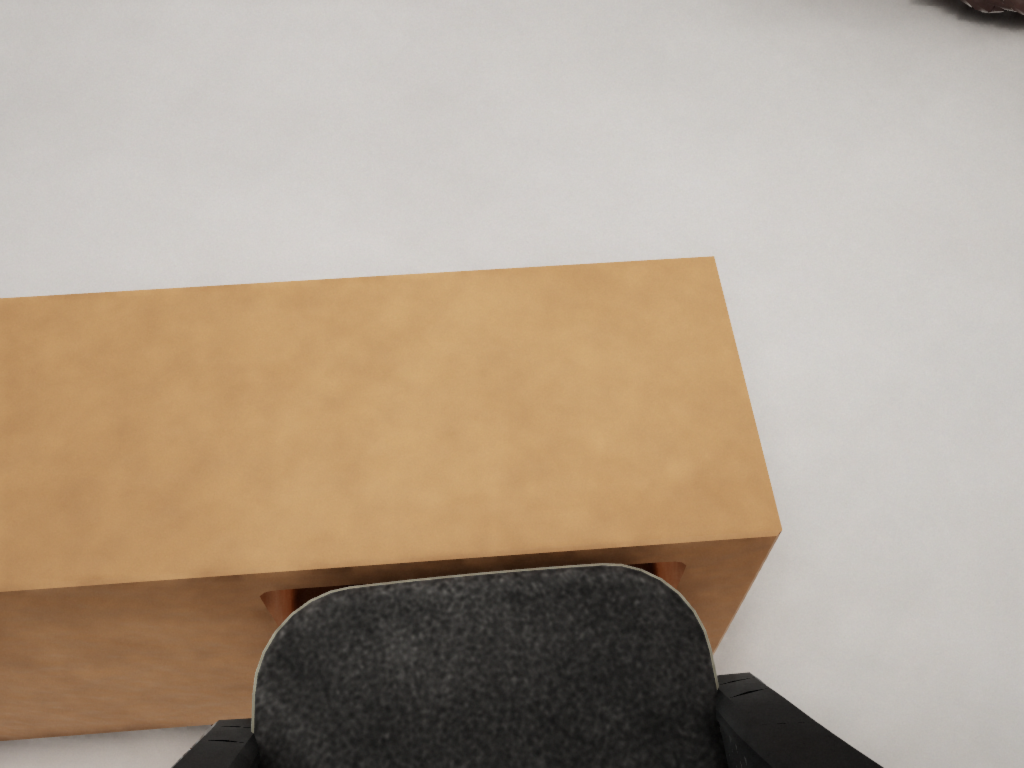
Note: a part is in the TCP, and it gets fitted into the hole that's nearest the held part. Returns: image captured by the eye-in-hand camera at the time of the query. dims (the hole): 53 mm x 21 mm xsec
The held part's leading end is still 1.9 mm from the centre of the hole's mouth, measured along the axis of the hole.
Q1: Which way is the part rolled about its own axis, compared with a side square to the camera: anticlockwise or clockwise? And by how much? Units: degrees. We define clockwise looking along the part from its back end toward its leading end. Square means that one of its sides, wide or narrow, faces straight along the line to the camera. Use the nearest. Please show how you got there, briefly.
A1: Across its leading end, its midline runs from (319, 609) to (632, 579)
Square to the camera, that would run from (319, 609) to (633, 579)
So it's rolled about 0°
=> 0°
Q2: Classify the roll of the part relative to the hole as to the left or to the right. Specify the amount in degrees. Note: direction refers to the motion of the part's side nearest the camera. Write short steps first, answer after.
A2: Across its leading end, its midline runs from (319, 609) to (632, 579)
Matched to the hole, that would run from (319, 609) to (633, 579)
So it's rolled about 0°
=> 0°
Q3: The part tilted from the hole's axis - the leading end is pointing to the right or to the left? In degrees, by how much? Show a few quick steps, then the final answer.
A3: Leading end at (477, 594)
10 mm back along its center line: (484, 676)
If it were straight, that would be at (482, 675)
The difference has a component of 2.0 px to the right
At about 8.52 px/mm, that's 2.0 / 8.52 = 0.2 mm
Its back end leans asin(0.2 / 10) = 1° that way, so its leading end points to the left
=> Left, 1°
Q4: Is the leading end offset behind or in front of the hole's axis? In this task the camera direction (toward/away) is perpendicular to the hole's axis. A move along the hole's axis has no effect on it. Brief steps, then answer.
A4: Leading end at (477, 594), hole at (477, 606)
Gap along the axis ≈ 1.9 mm
Pushed straight in, it lands at (476, 579)
Its miss has a component of 26.5 px toward the viewer
Scale that way ≈ 2.9 px/mm
Offset = 26.5 / 2.9 = 9.1 mm
=> In front
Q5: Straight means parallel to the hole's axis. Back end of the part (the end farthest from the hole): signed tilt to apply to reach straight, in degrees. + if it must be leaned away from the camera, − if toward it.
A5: -4°
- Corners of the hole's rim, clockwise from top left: (257, 591), (688, 560), (665, 619), (289, 647)
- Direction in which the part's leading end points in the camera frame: [-0.10, -0.87, 0.49]
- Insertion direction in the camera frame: [-0.08, -0.83, 0.55]
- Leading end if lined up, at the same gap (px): (477, 620)
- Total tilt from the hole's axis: 4°
